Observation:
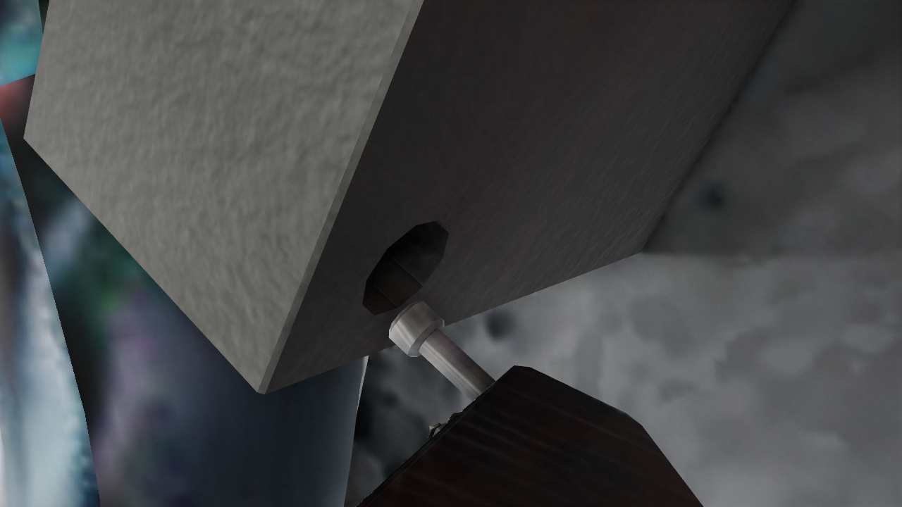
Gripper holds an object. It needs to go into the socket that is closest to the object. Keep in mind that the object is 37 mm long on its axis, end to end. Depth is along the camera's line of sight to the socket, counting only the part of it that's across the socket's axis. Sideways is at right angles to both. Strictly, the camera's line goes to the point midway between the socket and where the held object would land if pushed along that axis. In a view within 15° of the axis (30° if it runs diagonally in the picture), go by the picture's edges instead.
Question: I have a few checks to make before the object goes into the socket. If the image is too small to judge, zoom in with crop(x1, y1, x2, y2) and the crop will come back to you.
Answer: crop(250, 130, 510, 390)
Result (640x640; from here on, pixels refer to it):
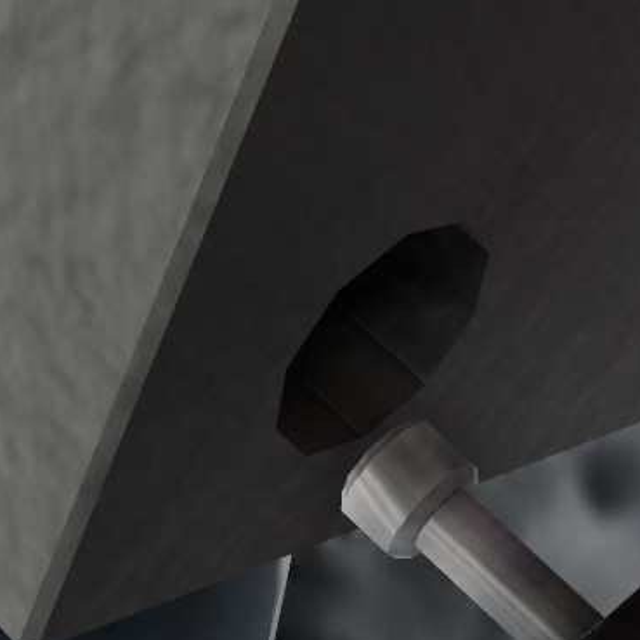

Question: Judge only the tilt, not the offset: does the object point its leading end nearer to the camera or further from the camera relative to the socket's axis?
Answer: nearer

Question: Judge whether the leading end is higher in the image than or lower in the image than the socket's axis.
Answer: lower

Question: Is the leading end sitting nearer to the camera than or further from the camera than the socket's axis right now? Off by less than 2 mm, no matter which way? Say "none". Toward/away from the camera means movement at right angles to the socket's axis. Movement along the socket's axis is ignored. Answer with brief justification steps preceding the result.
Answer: Leading end at (378, 460), socket at (384, 340)
Gap along the axis ≈ 2.9 mm
Pushed straight in, it lands at (320, 406)
Its miss has a component of 3.0 px nearer to the camera
Scale that way ≈ 12.83 px/mm
Offset = 3.0 / 12.83 = 0.2 mm
Final answer: none
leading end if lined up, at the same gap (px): (443, 392)
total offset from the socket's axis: 3.2 mm
